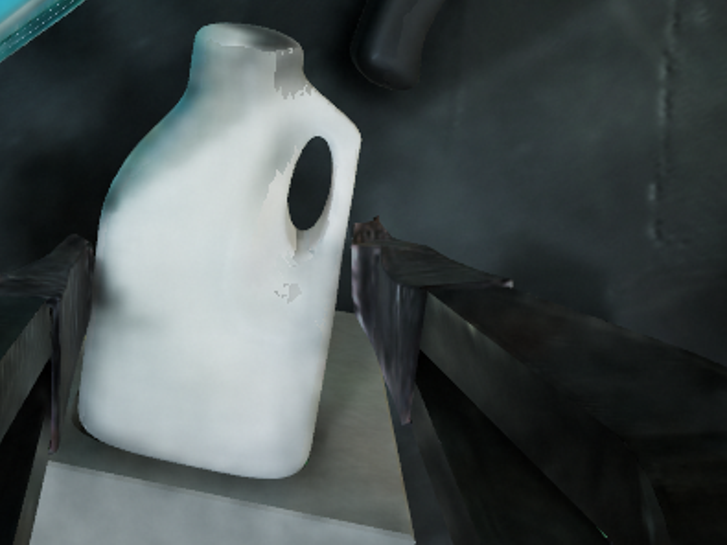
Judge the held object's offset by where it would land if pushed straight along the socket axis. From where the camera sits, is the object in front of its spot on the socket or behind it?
in front
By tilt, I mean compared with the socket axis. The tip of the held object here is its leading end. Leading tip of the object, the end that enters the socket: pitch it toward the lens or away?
Toward the lens
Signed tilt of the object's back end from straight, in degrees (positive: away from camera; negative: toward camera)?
-5°
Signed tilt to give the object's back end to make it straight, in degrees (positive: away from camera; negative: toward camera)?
+5°
